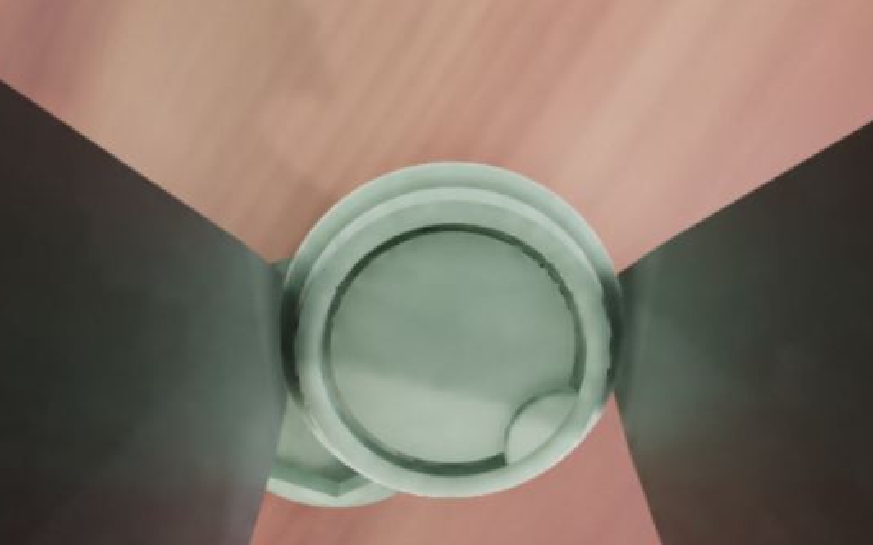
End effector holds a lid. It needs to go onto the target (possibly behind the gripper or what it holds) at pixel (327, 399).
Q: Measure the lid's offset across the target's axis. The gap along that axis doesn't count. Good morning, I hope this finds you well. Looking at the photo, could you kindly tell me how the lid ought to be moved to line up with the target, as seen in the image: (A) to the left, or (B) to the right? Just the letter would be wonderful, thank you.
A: A
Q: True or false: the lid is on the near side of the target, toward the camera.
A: True
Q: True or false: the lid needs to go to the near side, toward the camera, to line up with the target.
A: False
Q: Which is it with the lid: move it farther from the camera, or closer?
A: Move it farther from the camera, 17 mm.
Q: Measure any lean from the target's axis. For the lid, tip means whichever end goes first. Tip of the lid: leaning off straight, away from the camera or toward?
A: Away
